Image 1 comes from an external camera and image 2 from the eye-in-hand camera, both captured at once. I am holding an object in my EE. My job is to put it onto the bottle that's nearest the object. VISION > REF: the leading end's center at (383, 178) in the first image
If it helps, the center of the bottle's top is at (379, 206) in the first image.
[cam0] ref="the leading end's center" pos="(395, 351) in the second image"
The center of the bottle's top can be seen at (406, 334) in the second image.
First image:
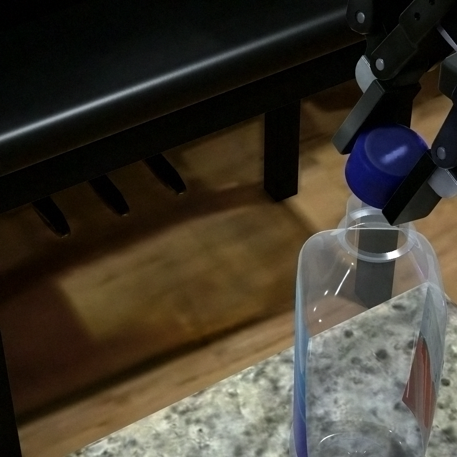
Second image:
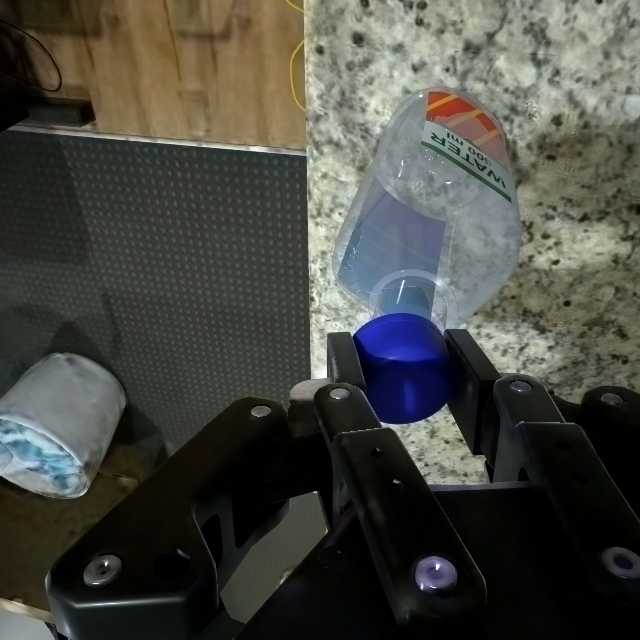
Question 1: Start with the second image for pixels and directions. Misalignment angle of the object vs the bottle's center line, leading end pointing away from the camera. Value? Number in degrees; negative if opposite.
4

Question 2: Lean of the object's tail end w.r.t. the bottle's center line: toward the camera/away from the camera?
toward
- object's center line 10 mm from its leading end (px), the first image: (390, 163)
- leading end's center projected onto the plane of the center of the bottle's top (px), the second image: (399, 327)
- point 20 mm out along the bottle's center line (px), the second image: (399, 376)

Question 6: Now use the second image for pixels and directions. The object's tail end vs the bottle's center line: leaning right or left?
right
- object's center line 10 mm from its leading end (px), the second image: (400, 373)

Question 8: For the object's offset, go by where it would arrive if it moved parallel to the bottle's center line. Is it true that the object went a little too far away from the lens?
No
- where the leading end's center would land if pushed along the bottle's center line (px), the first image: (380, 200)

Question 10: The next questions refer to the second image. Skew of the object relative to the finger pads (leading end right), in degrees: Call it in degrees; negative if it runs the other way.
0

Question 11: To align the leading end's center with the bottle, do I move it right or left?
right
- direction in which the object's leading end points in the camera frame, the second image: [-0.04, -0.59, 0.80]

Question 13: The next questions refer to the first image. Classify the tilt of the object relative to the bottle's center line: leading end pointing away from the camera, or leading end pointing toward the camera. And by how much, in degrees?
10° away
